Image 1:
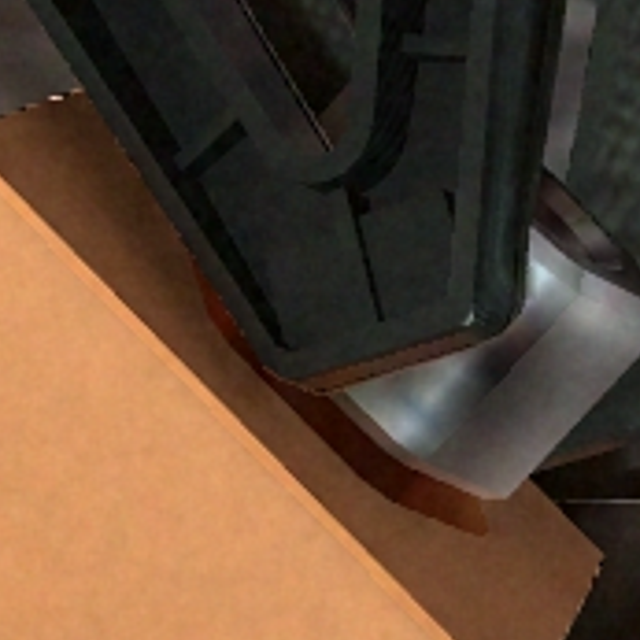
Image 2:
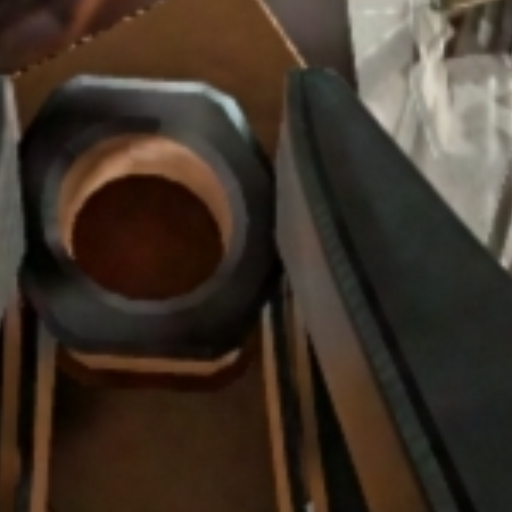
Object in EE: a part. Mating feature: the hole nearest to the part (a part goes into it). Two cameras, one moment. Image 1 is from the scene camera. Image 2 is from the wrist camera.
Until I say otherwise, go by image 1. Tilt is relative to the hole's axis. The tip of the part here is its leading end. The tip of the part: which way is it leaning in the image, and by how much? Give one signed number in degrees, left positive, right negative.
-2°
